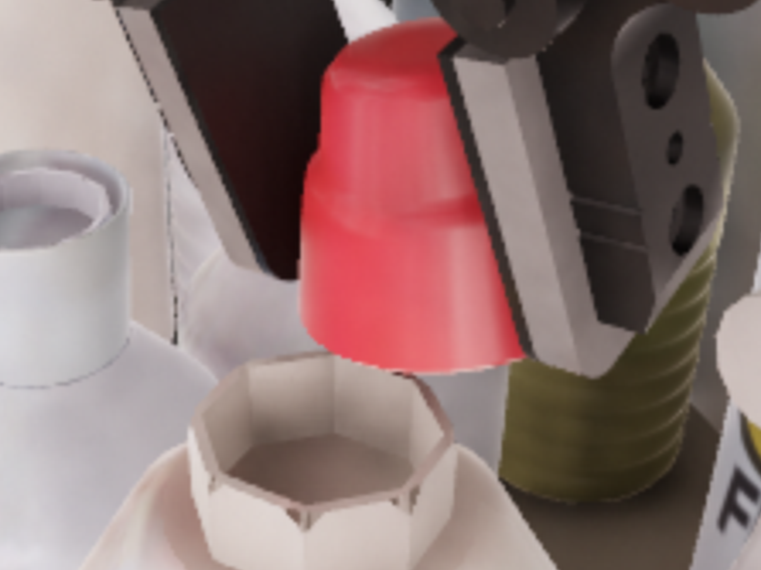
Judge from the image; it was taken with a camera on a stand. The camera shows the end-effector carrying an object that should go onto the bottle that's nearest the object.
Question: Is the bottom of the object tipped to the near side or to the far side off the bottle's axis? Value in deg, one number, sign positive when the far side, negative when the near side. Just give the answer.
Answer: -3
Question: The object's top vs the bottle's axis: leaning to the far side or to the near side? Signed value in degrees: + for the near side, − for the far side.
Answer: -3
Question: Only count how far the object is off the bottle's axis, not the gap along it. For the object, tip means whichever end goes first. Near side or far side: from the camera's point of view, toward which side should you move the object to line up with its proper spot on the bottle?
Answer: Near side
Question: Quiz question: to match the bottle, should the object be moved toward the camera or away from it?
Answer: Toward it
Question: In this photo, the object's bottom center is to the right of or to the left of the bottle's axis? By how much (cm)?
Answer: 1.4 cm right
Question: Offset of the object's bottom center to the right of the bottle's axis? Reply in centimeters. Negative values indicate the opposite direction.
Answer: 1.4
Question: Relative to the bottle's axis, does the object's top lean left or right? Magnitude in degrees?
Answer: 10° left
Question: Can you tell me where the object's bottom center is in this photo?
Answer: [458, 288]
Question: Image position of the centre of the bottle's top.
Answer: [322, 423]
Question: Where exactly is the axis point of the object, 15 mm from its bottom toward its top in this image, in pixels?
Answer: [441, 163]
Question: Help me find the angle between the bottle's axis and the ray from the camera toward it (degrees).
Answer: 51
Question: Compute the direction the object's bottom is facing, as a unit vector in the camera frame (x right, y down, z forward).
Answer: [0.14, 0.89, 0.43]
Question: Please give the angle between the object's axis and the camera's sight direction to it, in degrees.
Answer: 60
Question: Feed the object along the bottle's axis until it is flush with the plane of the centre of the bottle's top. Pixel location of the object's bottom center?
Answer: [453, 362]
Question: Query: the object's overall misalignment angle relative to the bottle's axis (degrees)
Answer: 11
